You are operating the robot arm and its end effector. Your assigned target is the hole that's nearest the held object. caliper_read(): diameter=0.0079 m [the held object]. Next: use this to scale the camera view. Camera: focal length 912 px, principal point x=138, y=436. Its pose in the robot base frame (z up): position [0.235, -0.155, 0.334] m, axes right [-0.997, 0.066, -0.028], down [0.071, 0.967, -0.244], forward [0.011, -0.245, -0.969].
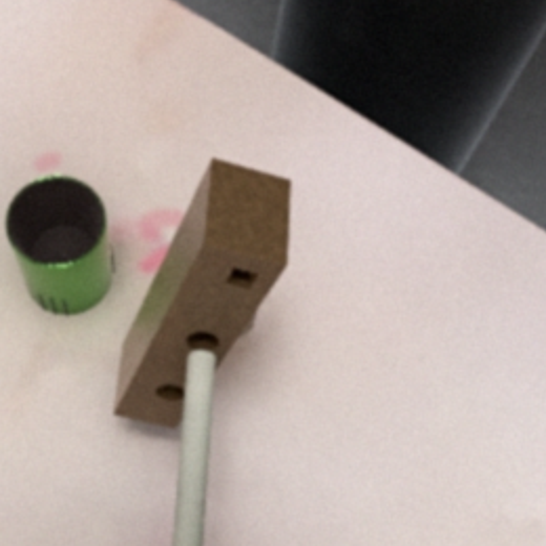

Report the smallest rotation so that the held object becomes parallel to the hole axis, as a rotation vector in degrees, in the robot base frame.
[5, -1, -1]

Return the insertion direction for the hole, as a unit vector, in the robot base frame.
[-0.16, -0.96, -0.24]

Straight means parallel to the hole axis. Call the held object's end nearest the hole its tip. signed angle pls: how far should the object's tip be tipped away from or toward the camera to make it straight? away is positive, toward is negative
+5°

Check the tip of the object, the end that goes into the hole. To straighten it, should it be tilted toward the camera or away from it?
Away from it

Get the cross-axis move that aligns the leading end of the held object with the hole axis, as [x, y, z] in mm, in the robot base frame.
[0.3, 0.7, -2.8]

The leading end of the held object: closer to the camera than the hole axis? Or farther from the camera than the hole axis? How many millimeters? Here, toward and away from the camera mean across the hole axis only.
closer, 3 mm

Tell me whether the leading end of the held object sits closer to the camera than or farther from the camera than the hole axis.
closer

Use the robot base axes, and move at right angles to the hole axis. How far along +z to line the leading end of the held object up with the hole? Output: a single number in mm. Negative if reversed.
-3

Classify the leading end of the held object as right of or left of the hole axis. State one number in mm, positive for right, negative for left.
0

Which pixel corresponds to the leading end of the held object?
x=201, y=356

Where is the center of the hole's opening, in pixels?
x=202, y=341

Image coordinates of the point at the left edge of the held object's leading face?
x=187, y=355

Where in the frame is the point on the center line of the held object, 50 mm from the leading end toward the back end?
x=189, y=523

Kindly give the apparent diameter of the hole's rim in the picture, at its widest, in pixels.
34 px

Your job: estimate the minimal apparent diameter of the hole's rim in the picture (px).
19 px

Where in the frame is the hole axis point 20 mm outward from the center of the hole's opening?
x=197, y=400

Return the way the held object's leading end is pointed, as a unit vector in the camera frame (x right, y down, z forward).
[0.09, -0.92, 0.39]

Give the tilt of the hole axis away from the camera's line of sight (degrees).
56°

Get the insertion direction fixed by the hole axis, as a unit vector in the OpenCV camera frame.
[0.11, -0.88, 0.46]

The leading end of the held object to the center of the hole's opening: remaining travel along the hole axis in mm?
7 mm

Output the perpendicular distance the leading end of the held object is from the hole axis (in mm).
3 mm
